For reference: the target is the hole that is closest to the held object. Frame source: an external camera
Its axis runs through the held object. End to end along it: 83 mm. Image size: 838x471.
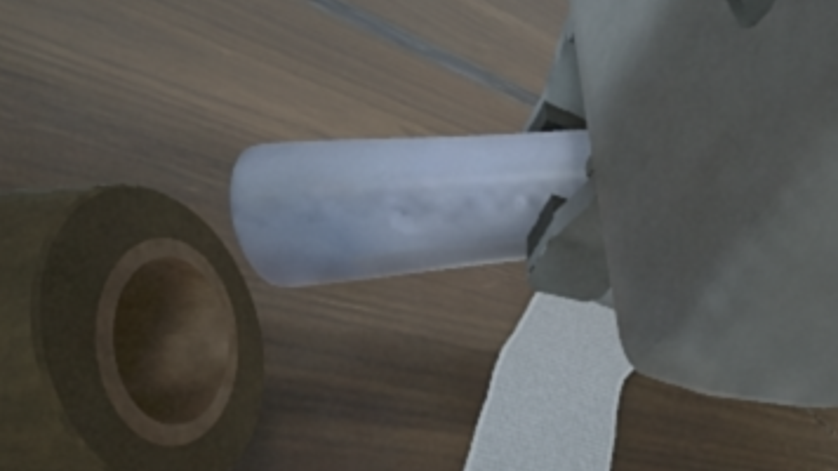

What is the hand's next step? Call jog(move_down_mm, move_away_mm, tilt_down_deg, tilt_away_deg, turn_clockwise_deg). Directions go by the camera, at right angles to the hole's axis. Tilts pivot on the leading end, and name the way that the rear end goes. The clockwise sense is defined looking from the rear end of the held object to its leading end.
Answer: jog(23.6, -13.2, 0, 0, 0)
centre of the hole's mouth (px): (177, 339)
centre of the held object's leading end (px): (270, 216)
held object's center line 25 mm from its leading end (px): (406, 205)
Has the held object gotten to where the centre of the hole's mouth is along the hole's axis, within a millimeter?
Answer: no
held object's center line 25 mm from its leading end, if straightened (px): (406, 206)
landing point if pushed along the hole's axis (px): (190, 222)
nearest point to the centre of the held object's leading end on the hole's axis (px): (264, 327)
